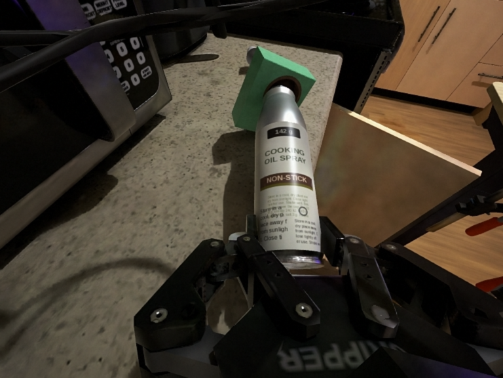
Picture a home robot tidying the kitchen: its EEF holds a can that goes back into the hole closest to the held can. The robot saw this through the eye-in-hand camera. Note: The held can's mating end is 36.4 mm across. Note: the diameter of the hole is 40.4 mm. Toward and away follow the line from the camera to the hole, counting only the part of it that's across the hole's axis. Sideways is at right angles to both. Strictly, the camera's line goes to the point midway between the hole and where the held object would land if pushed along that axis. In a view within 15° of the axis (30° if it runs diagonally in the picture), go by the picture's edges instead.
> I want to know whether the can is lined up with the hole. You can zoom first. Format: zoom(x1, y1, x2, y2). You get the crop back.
zoom(230, 20, 420, 210)
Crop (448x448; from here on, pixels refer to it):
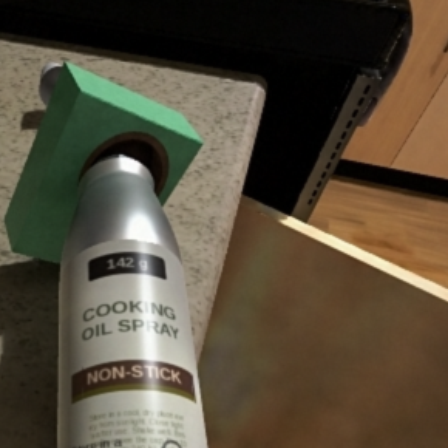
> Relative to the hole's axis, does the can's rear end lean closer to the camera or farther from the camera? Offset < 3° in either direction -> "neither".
neither
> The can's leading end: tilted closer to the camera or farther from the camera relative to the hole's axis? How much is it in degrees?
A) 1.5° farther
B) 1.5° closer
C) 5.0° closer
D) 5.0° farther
B
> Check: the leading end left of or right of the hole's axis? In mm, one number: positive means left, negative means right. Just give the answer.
2.9
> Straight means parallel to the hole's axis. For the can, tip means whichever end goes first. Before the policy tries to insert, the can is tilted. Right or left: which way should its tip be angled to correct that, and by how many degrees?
Left, 15.4 degrees
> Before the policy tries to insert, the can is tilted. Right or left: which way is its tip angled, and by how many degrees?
Right, 15.4 degrees
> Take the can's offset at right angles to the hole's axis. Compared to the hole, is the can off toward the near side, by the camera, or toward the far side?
Toward the near side, 7.8 mm.
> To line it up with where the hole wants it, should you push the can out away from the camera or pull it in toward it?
Push out
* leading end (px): [114, 176]
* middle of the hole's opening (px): [123, 180]
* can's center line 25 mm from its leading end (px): [116, 213]
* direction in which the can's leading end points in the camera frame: [0.02, -0.90, 0.44]
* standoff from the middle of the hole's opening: 4.2 mm
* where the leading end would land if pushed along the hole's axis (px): [112, 172]
